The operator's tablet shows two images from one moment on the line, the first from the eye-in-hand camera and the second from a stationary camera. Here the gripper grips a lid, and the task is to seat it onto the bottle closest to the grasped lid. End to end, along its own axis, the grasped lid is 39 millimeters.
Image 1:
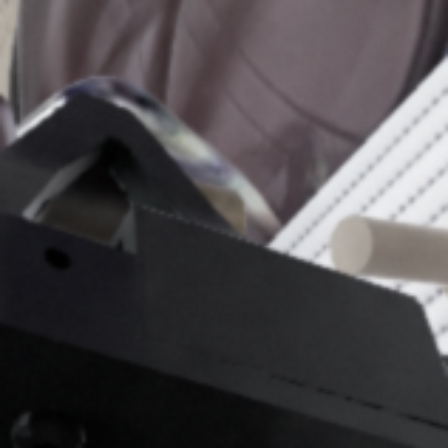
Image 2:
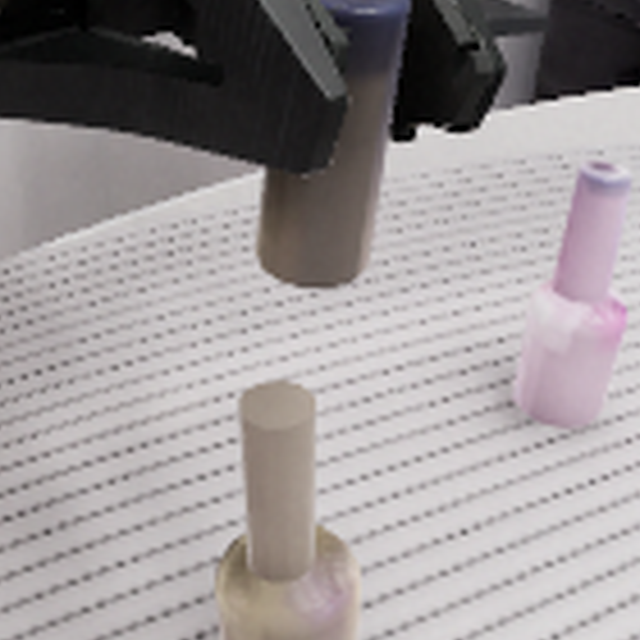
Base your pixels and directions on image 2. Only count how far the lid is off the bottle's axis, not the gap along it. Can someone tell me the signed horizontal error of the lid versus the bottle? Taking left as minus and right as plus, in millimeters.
+4.7 mm
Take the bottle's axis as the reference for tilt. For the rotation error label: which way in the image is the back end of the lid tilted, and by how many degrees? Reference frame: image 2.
Right, 3.8°
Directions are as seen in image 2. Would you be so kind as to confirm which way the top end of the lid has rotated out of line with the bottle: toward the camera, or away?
Toward
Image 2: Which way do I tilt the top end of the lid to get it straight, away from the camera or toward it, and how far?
Away from the camera, 5.9 degrees
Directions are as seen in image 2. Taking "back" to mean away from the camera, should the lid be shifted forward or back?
back
